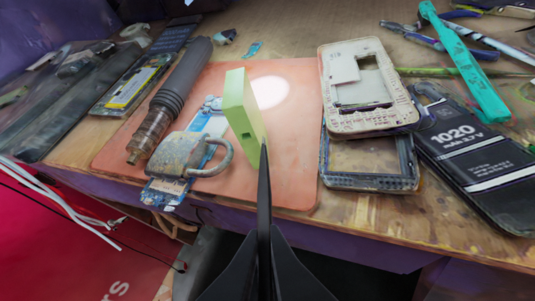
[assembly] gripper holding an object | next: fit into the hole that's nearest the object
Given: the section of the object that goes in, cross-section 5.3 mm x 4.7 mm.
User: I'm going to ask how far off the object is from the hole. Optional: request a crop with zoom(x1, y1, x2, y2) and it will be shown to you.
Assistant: zoom(210, 100, 310, 200)
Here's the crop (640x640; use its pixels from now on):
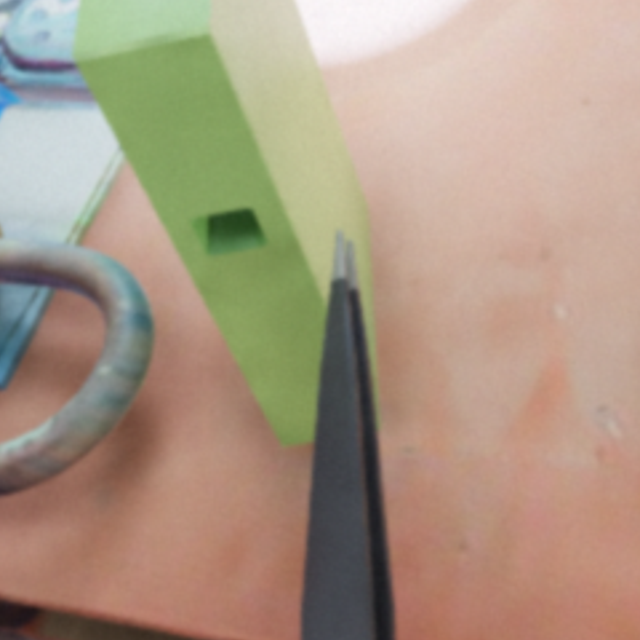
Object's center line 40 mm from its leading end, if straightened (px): (357, 569)
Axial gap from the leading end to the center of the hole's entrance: 3 mm

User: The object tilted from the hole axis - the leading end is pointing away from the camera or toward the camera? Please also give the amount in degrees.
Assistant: Toward, 1°

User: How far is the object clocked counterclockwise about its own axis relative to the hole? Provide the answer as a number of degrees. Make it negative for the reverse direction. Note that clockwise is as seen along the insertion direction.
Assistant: 19

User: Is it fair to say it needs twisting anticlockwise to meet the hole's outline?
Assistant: No

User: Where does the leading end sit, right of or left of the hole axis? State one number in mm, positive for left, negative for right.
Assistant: -13
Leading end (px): (344, 236)
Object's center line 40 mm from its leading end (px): (346, 573)
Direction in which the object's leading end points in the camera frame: [-0.01, -0.81, 0.59]

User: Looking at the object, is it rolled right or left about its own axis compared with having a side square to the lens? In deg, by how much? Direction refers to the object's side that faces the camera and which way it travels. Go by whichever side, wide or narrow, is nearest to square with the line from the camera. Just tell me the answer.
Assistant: Left, 33°

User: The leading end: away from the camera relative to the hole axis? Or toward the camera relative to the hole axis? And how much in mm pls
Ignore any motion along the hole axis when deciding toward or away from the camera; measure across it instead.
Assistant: Toward, 2 mm

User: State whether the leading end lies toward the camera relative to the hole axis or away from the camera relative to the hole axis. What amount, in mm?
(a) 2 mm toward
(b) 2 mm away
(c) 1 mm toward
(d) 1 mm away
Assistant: a
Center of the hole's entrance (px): (229, 232)

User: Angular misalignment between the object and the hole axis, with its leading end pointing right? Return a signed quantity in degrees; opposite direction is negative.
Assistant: 1

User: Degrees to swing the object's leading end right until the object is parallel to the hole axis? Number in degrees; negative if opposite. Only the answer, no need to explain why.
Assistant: -1
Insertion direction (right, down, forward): [-0.04, -0.79, 0.61]
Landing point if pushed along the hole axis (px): (344, 219)
